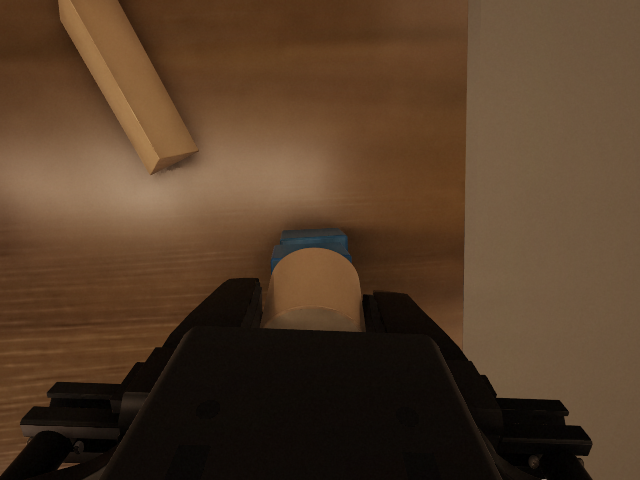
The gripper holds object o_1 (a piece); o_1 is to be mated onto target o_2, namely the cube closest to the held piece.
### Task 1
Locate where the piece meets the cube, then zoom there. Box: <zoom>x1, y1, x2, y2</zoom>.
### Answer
<zoom>210, 190, 410, 390</zoom>
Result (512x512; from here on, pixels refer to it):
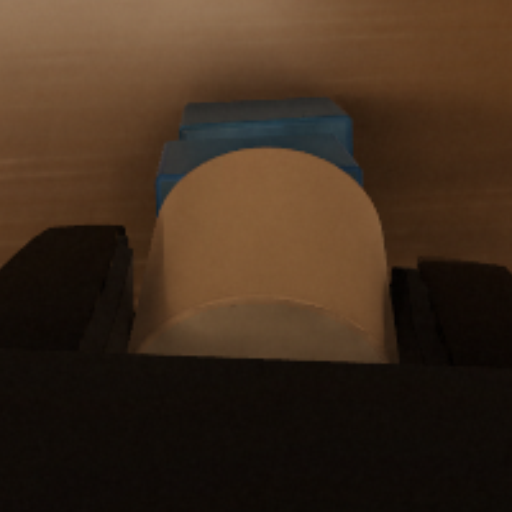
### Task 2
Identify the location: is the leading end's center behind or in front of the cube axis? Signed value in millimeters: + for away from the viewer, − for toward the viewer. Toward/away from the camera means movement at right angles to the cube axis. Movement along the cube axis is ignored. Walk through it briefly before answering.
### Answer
Leading end at [268, 244], cube at [261, 269]
Gap along the axis ≈ 8.6 mm
Pushed straight on, it lands at [264, 227]
Its miss has a component of 40.5 px toward the viewer
Scale that way ≈ 6.98 px/mm
Offset = 40.5 / 6.98 = 5.8 mm
Answer: -5.8
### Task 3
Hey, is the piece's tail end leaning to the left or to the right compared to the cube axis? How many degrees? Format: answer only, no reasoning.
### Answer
Left, 9°
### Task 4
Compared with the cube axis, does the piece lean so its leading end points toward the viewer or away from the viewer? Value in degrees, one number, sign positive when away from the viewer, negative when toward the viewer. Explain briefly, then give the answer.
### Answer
Leading end at [268, 244]
20 mm back along its center line: [264, 351]
If it were straight, that would be at [280, 295]
The difference has a component of 54.2 px away from the viewer
At about 8.74 px/mm, that's 54.2 / 8.74 = 6.2 mm
Its tail end leans asin(6.2 / 20) = 18° that way, so its leading end points toward the viewer
Answer: -18
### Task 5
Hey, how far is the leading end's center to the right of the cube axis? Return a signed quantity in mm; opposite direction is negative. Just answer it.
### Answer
1.6
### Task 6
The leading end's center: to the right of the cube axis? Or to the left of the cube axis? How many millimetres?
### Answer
Right, 1.6 mm
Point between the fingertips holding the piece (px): [265, 312]
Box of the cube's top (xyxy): [151, 164, 366, 371]
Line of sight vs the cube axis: 18°
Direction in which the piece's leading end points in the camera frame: [0.01, -0.48, 0.88]
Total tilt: 20°
